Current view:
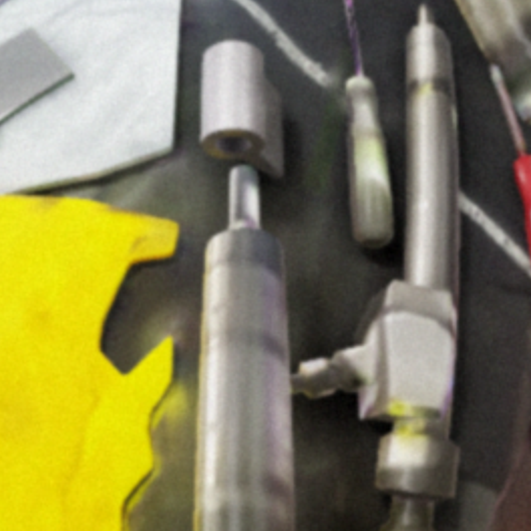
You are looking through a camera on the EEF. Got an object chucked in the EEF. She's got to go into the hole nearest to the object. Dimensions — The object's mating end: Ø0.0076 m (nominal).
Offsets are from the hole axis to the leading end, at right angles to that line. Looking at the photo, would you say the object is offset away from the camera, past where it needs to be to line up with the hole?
No

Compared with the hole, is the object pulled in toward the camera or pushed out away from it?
Pulled in

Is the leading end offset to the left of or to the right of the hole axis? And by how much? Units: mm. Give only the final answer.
right, 3 mm

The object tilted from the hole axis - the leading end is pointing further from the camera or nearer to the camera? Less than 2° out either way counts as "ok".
further

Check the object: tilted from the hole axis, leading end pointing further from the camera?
yes
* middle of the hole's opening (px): (232, 144)
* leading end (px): (244, 172)
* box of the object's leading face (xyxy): [230, 163, 257, 180]
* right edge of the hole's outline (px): (251, 145)
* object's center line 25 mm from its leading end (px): (244, 240)
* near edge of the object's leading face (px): (244, 163)
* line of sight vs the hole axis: 58.0°
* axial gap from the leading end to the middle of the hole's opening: 18 mm
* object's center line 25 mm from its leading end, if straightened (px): (244, 252)
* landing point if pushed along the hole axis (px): (243, 122)
